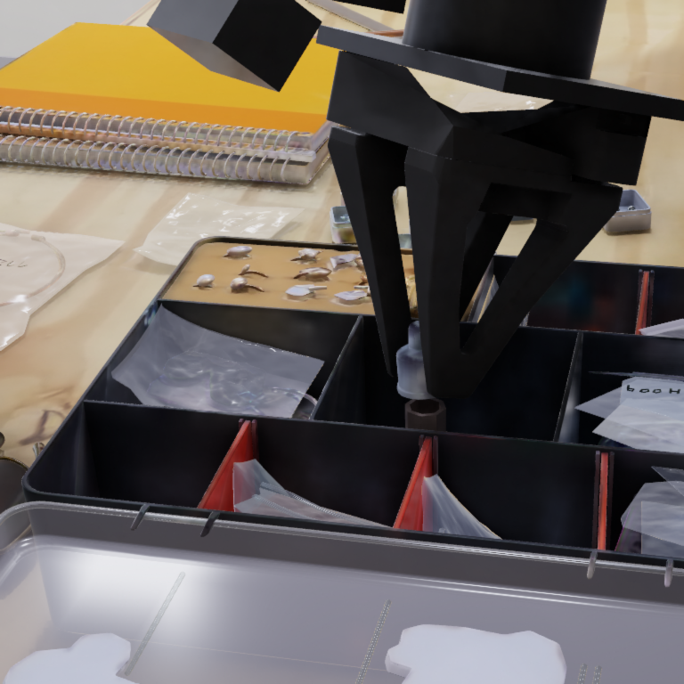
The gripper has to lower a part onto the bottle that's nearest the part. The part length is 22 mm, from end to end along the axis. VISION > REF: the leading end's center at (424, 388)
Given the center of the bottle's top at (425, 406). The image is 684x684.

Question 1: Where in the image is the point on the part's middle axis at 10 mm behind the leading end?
(421, 358)
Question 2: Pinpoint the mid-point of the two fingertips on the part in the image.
(428, 387)
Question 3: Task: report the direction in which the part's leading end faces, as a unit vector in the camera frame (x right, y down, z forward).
[0.09, 0.92, 0.39]
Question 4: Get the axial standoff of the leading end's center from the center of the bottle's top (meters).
0.004 m
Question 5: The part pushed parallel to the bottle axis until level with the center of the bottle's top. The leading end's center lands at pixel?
(424, 400)
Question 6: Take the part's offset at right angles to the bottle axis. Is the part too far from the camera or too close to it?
Too far from the camera, by 4 mm.
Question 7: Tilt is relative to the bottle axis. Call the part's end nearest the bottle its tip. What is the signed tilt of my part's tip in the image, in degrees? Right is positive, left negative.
3.6°
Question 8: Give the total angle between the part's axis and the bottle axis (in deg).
5.3 degrees
